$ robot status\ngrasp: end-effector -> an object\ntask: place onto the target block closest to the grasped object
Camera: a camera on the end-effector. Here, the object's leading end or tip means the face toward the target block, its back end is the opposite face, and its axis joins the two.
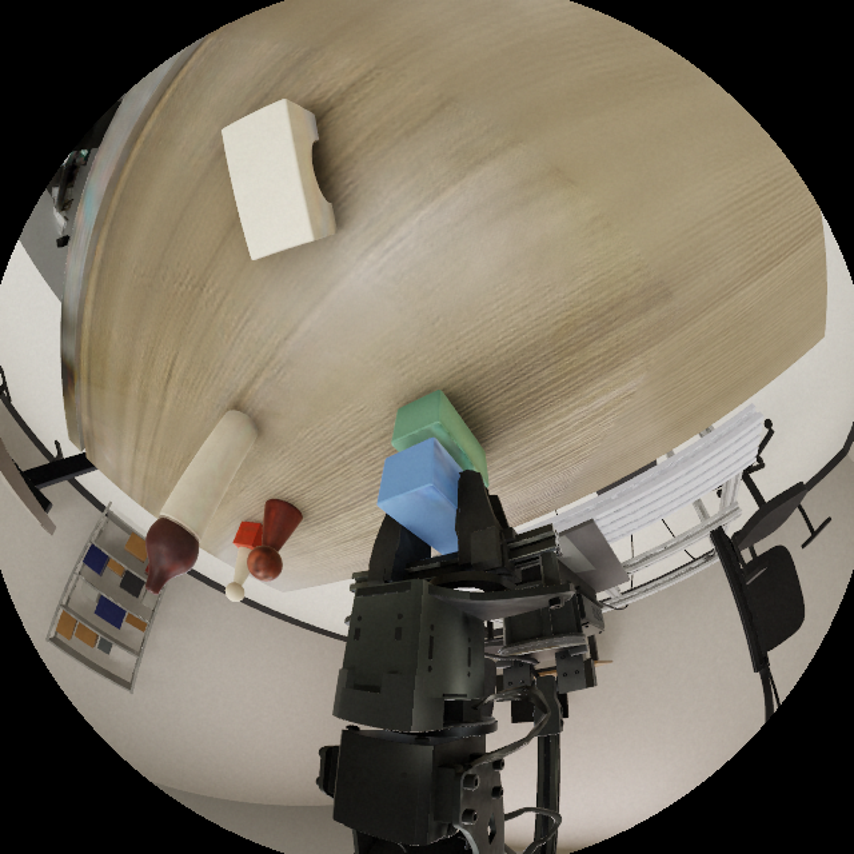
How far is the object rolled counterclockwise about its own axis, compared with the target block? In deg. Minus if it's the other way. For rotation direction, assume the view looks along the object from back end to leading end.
-1
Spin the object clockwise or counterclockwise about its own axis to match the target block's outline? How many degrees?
1° counterclockwise
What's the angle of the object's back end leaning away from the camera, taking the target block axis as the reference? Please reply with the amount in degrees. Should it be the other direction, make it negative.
0
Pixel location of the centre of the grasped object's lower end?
[442, 482]
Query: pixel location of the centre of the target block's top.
[443, 467]
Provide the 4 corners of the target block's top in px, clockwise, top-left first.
[388, 444], [436, 420], [491, 486], [448, 502]
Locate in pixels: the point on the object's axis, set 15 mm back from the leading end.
[442, 506]
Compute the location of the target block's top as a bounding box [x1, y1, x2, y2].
[388, 420, 491, 502]
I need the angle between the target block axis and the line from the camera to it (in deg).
48
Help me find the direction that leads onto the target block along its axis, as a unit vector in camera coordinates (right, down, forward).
[0.05, -0.65, 0.76]
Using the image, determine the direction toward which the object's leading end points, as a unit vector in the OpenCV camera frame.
[0.04, -0.65, 0.76]
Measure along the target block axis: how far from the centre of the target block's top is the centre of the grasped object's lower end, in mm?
10.9 mm
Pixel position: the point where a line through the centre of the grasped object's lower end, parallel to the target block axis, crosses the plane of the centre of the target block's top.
[442, 467]
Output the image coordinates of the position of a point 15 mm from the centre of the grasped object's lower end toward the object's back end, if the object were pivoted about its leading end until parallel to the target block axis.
[442, 506]
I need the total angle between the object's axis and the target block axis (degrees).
0
